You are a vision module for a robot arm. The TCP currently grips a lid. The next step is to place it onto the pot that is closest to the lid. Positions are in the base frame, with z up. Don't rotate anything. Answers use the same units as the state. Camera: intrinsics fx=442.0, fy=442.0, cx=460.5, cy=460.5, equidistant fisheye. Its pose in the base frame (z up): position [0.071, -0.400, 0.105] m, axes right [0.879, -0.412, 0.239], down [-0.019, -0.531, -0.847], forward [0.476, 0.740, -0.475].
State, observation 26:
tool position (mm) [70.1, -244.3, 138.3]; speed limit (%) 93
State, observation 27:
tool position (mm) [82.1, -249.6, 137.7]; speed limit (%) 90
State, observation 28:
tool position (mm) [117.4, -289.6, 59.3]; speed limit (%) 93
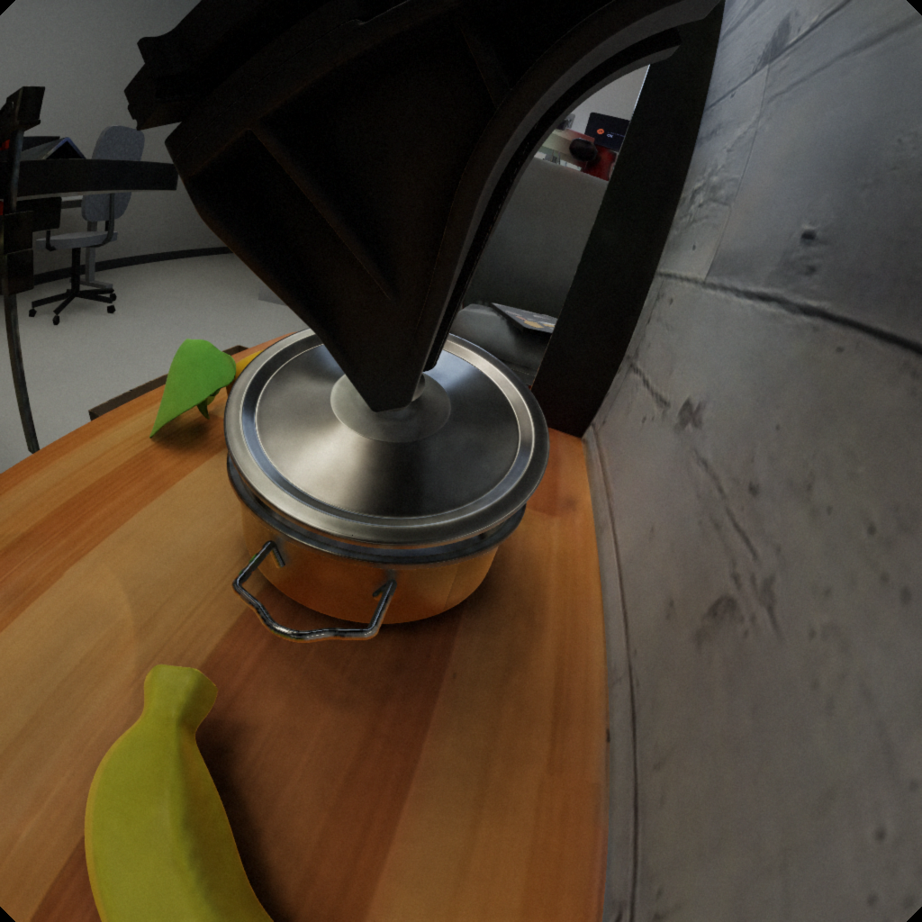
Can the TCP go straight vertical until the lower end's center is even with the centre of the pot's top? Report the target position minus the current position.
[0.0, 0.0, -17.6]
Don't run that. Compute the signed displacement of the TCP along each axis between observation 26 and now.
[47.3, -45.3, -79.0]
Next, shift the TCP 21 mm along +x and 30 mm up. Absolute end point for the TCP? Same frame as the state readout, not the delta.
[138.4, -289.6, 89.3]
